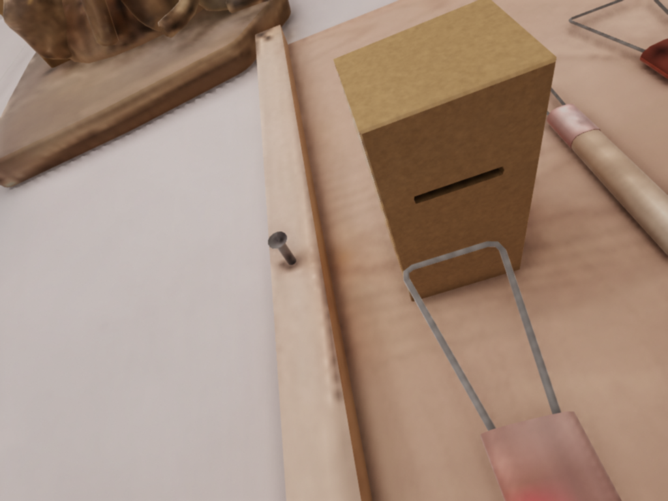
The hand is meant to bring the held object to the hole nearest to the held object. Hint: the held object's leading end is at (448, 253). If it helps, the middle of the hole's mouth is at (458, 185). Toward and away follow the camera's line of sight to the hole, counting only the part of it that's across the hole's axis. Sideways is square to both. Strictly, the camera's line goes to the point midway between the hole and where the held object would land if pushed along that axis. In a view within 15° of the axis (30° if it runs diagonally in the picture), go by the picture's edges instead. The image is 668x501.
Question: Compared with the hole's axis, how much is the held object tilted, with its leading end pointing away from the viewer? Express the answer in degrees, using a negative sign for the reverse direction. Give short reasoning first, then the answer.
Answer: If it were straight, the held object would be seen about 58° from end-on
It's seen about 59° from end-on
Its rear end leans 59 - 58 = 1° away from the viewer, so its leading end points toward the viewer
=> -1
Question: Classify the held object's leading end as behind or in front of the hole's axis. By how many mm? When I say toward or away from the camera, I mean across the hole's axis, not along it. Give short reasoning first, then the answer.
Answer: Leading end at (448, 253), hole at (458, 185)
Gap along the axis ≈ 22.1 mm
Pushed straight in, it lands at (417, 185)
Its miss has a component of 19.0 px toward the viewer
Scale that way ≈ 2.58 px/mm
Offset = 19.0 / 2.58 = 7.4 mm
=> 7.4 mm in front
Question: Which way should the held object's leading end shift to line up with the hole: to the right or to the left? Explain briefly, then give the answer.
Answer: Leading end at (448, 253), hole at (458, 185)
Gap along the axis ≈ 22.1 mm
Pushed straight in, it lands at (417, 185)
Its miss has a component of 36.0 px to the left
Scale that way ≈ 4.1 px/mm
Offset = 36.0 / 4.1 = 8.8 mm
=> Right
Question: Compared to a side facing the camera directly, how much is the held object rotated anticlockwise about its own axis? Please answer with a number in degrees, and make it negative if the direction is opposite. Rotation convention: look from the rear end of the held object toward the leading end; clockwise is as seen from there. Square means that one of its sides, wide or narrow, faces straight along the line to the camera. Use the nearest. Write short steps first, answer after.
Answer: Across its leading end, its midline runs from (402, 267) to (495, 238)
Square to the camera, that would run from (404, 271) to (495, 234)
So it's rolled about 10° clockwise
=> -10
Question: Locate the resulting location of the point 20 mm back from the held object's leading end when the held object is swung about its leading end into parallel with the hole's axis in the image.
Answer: (486, 337)
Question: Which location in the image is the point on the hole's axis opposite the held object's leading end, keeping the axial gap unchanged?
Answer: (494, 251)
